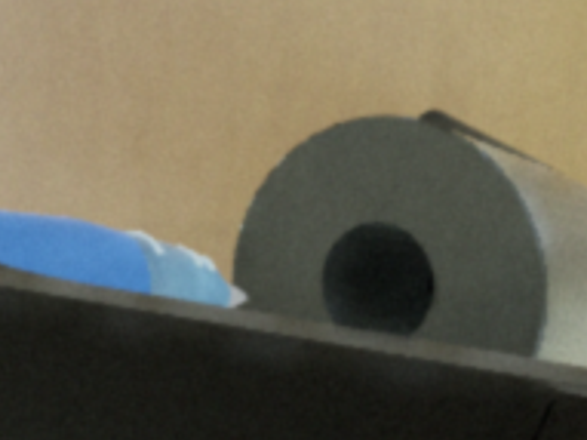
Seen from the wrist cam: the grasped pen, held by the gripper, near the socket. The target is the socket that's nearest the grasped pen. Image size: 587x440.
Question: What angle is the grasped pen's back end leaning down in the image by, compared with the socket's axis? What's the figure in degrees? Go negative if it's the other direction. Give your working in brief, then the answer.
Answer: Leading end at (243,297)
10 mm back along its center line: (175,293)
If it were straight, that would be at (190,295)
The difference has a component of 1.2 px up in the image
At about 11.32 px/mm, that's 1.2 / 11.32 = 0.1 mm
Its back end leans asin(0.1 / 10) = 1° that way, so its leading end points down in the image
=> -1
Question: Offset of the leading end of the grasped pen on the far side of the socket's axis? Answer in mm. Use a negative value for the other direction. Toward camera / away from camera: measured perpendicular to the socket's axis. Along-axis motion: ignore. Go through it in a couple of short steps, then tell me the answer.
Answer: Leading end at (243,297), socket at (376,283)
Gap along the axis ≈ 18.6 mm
Pushed straight in, it lands at (325,299)
Its miss has a component of 50.9 px farther from the camera
Scale that way ≈ 8.34 px/mm
Offset = 50.9 / 8.34 = 6.1 mm
=> 6.1
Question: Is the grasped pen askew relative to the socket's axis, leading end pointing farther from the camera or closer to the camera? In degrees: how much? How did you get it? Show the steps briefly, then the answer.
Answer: Leading end at (243,297)
10 mm back along its center line: (175,293)
If it were straight, that would be at (190,295)
The difference has a component of 15.0 px farther from the camera
At about 9.29 px/mm, that's 15.0 / 9.29 = 1.6 mm
Its back end leans asin(1.6 / 10) = 9° that way, so its leading end points closer to the camera
=> 9° closer
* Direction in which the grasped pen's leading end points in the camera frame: [0.63, 0.22, 0.74]
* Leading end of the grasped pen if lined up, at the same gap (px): (300,278)
